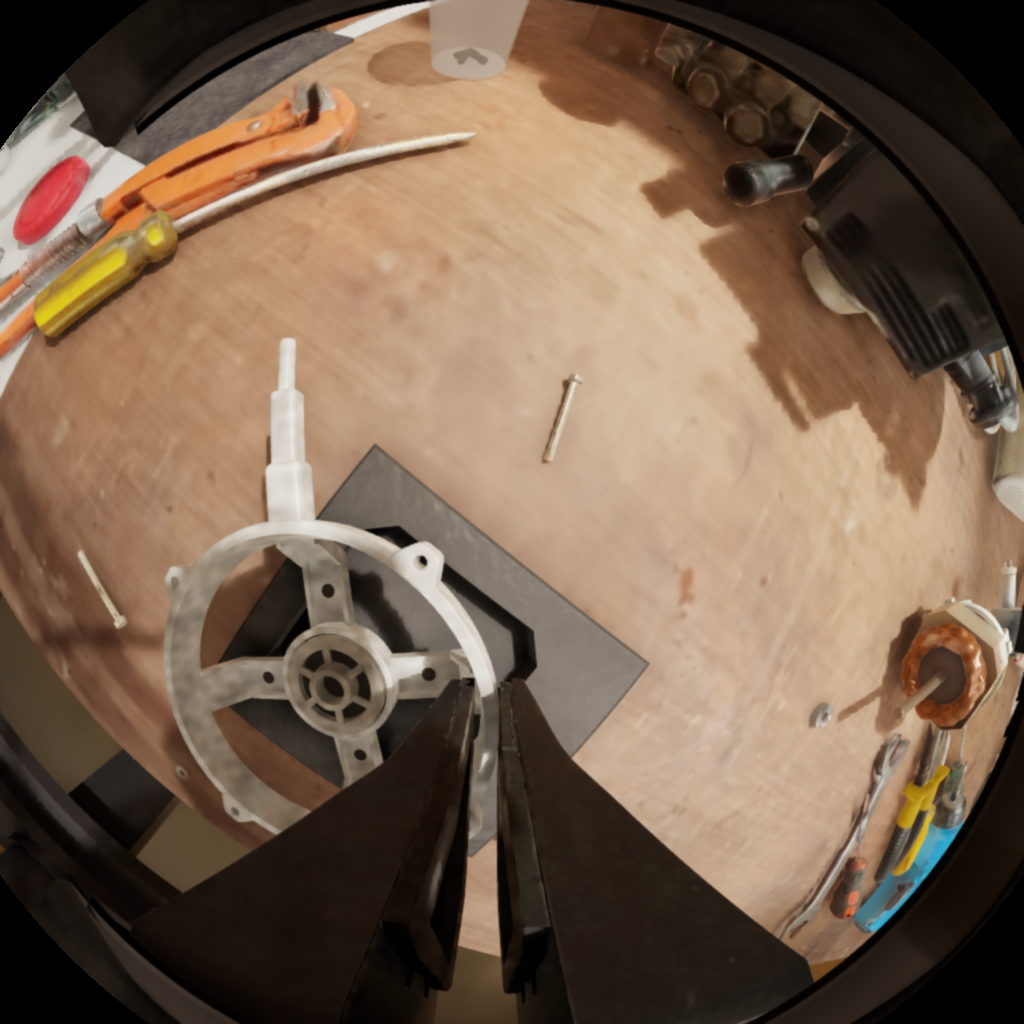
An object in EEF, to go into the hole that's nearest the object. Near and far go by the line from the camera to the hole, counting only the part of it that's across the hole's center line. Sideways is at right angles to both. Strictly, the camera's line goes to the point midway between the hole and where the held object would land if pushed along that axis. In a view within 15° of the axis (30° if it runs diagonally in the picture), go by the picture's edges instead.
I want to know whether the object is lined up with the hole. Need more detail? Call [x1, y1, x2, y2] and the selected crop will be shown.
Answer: [0, 370, 590, 960]
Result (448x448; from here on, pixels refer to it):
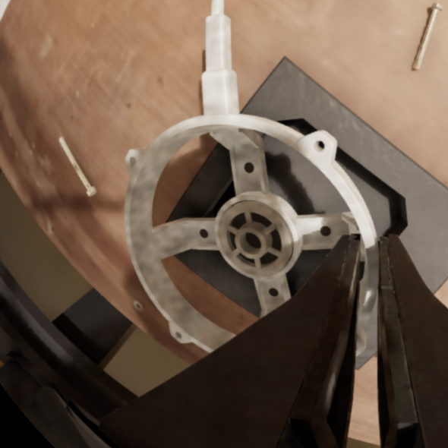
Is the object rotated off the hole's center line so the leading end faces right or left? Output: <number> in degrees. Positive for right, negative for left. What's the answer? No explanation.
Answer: 8.2
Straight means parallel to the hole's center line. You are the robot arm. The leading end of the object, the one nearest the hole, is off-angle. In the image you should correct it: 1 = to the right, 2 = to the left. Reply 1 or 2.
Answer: 2
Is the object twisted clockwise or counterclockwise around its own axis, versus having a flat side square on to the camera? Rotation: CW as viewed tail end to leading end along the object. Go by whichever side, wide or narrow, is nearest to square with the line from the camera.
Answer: Counterclockwise
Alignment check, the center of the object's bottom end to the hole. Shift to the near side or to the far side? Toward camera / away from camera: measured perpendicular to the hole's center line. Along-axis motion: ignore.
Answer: Near side
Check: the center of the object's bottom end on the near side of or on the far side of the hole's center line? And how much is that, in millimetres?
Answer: Far side, 6.2 mm
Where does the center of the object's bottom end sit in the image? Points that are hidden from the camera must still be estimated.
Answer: (262, 231)
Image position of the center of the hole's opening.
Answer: (302, 225)
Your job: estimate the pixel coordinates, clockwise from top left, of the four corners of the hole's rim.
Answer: (285, 104), (420, 209), (322, 321), (193, 231)
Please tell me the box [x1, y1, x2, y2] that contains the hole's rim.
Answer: [193, 104, 420, 321]
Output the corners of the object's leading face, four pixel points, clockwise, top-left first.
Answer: (246, 122), (371, 225), (284, 321), (175, 230)
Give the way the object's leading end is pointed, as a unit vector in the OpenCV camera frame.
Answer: [-0.02, 0.03, 1.00]
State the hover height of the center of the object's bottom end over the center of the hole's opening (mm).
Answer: 7.6 mm
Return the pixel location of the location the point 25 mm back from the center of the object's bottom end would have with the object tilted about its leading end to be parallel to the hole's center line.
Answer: (247, 259)
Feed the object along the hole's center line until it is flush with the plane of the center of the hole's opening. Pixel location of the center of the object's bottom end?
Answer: (266, 224)
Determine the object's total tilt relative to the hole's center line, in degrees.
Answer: 8.4°
